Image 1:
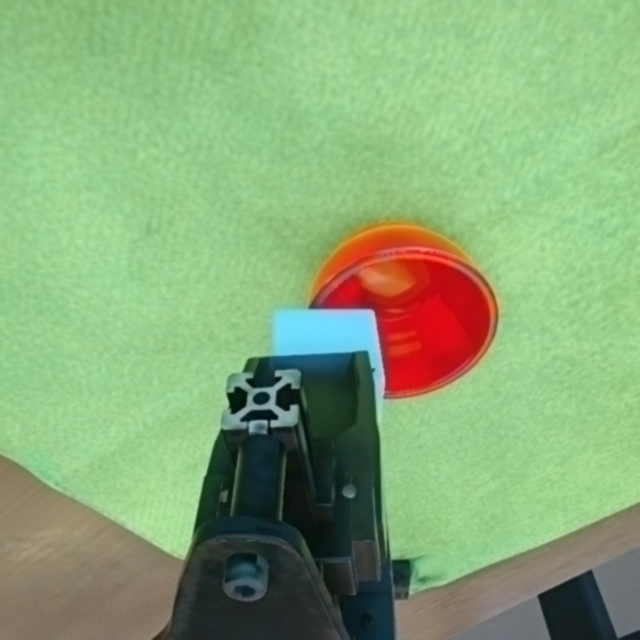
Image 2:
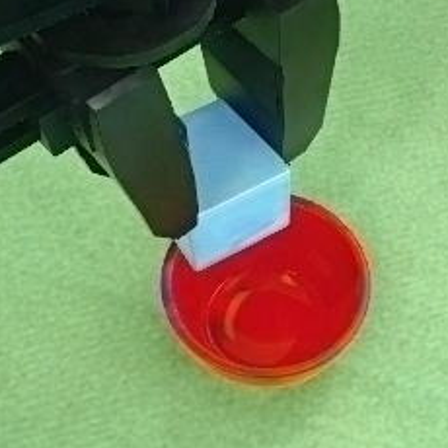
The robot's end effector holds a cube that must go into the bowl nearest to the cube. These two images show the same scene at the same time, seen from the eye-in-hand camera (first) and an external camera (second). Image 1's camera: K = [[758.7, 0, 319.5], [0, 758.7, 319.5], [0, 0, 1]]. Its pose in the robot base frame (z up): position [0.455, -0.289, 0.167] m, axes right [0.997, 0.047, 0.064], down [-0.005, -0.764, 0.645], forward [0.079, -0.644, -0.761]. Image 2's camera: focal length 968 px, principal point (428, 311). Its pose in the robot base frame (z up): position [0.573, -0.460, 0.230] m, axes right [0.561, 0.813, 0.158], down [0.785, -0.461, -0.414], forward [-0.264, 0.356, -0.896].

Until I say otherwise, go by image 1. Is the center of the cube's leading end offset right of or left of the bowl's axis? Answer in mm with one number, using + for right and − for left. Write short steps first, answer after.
Leading end at (321, 346), bowl at (401, 331)
Gap along the axis ≈ 3.1 mm
Pushed straight in, it lands at (320, 337)
Its miss has a component of 80.3 px left
Scale that way ≈ 4.16 px/mm
Offset = 80.3 / 4.16 = 19.3 mm
Answer: -19.3
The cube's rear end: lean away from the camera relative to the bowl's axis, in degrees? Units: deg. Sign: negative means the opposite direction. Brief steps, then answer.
If it were straight, the cube would be seen about 42° from end-on
It's seen about 43° from end-on
Its rear end leans 43 - 42 = 1° away from the camera, so its leading end points towards the camera
Answer: +1
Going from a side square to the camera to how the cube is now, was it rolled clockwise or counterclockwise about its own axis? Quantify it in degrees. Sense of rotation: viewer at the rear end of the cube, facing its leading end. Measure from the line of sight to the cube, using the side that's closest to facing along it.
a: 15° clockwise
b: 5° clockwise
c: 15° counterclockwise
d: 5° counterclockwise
b
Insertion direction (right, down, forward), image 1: [-0.06, -0.65, 0.76]
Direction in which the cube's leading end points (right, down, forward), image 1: [-0.05, -0.66, 0.75]
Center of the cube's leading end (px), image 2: (217, 211)
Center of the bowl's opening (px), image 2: (267, 280)
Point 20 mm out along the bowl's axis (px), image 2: (268, 237)
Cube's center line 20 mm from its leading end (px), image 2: (212, 162)
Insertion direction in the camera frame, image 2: [-0.16, 0.41, 0.90]
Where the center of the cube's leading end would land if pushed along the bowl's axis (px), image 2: (218, 218)
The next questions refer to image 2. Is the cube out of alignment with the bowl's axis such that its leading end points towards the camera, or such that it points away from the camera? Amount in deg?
0°
